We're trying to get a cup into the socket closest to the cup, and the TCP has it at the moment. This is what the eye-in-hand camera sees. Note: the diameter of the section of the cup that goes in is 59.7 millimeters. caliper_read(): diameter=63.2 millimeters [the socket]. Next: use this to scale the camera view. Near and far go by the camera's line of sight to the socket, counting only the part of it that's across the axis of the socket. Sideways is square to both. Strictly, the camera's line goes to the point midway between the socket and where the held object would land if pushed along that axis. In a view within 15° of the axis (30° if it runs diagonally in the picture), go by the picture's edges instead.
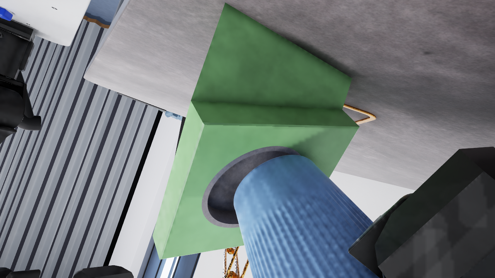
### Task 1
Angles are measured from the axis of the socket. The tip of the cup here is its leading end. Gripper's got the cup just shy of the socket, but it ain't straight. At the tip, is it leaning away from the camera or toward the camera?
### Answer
Away
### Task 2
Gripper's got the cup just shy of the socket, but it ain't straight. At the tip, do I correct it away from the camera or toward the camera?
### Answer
Toward
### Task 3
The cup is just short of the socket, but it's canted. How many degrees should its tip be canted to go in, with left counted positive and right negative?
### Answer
+2.4°
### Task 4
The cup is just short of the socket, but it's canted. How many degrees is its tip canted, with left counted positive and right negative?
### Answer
-2.4°
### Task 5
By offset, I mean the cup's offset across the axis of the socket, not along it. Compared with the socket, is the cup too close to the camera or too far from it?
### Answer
Too far
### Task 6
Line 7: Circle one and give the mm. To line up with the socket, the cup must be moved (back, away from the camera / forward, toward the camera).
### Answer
Forward, toward the camera, 6 mm
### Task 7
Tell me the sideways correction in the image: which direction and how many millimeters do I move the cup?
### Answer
Left, 11 mm
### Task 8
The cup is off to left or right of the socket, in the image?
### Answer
Right
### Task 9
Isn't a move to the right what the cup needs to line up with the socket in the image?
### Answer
No
